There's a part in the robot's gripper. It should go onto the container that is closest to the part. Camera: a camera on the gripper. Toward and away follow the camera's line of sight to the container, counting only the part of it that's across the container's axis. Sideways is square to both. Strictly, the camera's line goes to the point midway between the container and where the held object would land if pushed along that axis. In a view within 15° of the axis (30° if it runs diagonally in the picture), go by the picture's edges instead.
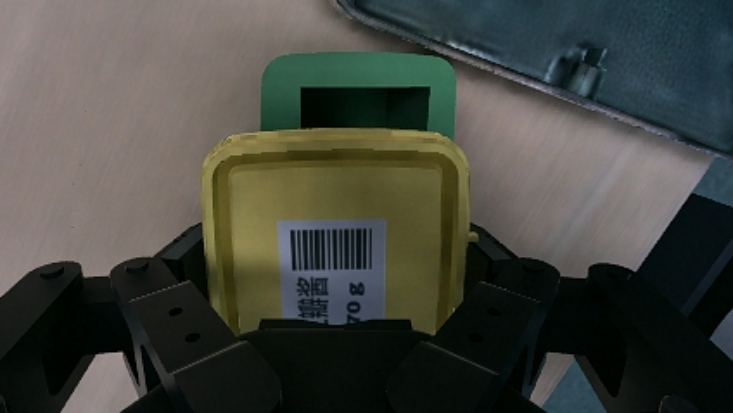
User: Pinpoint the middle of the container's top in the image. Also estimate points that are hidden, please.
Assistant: (360, 174)
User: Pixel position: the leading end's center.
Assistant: (342, 276)
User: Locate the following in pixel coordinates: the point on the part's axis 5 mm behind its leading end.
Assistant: (342, 285)
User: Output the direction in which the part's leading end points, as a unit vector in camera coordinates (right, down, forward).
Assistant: [-0.02, -0.28, 0.96]
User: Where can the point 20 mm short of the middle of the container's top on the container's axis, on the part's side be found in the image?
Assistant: (376, 193)
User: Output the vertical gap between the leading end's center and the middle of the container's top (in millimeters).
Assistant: 31.3
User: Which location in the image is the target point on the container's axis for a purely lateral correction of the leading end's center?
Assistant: (386, 206)
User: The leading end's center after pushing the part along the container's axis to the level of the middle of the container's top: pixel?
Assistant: (325, 232)
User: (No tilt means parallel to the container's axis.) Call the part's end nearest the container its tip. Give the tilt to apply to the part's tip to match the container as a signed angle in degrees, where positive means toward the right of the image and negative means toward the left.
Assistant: -9.5°
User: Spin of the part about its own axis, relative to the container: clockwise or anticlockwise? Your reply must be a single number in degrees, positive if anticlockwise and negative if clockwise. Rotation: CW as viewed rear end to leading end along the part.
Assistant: 0.6
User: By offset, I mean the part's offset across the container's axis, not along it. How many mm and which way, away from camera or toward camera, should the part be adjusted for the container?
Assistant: 12.7 mm toward the camera.
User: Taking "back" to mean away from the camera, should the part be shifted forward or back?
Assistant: forward
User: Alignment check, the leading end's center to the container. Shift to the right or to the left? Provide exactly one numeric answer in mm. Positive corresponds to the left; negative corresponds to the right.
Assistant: -21.1
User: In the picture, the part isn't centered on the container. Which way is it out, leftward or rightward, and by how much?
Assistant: Leftward, 21.1 mm
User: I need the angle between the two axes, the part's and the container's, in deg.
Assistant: 10.6
